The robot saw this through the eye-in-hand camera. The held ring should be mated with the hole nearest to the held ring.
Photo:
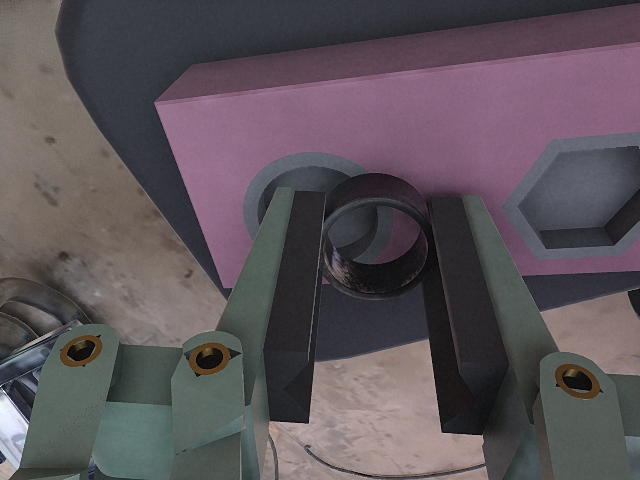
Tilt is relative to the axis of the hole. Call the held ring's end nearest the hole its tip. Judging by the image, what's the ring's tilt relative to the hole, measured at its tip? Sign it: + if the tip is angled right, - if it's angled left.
-3°

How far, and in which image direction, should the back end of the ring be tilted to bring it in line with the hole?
3° to the left

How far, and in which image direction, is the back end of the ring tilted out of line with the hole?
3° to the right

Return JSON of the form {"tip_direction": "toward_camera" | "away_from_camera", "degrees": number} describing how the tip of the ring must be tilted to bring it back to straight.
{"tip_direction": "toward_camera", "degrees": 8}

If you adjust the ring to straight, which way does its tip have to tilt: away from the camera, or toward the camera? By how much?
Toward the camera, 8 degrees

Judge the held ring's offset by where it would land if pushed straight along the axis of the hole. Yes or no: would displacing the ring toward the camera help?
No

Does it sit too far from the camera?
No.

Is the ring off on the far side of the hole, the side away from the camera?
No

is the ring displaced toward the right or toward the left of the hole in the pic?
toward the right

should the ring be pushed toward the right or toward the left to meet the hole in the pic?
toward the left
